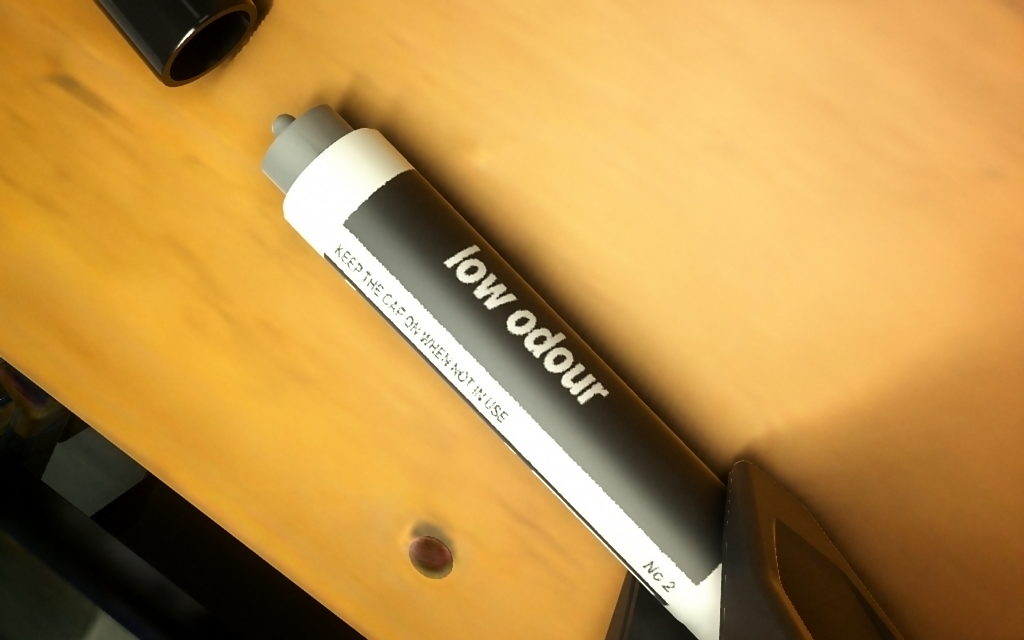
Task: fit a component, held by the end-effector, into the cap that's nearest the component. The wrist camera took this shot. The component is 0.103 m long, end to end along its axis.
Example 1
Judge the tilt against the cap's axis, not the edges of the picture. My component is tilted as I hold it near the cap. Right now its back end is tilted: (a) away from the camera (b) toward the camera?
b
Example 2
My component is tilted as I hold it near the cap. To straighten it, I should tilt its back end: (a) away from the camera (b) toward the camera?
a
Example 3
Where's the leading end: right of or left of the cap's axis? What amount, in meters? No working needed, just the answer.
Right, 0.0003 m
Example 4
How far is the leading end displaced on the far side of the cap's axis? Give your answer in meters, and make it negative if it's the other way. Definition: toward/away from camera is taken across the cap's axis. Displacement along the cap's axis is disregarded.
+0.0017
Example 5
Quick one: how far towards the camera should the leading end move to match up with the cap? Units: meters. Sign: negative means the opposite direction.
+0.0017
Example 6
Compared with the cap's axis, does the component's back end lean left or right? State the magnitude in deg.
Right, 3 degrees
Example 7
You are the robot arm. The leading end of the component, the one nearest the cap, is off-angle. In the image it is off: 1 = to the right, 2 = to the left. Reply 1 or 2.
2
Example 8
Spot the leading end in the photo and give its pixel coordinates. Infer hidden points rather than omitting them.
(276,117)
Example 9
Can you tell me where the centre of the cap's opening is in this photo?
(210,45)
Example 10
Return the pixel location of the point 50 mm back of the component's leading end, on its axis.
(521,368)
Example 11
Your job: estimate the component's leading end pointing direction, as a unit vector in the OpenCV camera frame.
[-0.70, -0.71, 0.08]
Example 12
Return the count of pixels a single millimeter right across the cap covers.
7.1
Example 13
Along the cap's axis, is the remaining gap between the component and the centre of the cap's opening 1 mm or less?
No
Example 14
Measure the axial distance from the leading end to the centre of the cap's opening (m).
0.0133 m
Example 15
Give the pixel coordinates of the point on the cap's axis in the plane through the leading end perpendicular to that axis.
(273,116)
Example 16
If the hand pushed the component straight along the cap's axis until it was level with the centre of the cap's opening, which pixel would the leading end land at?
(214,47)
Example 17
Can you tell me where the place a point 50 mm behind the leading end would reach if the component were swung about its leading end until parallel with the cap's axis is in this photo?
(508,380)
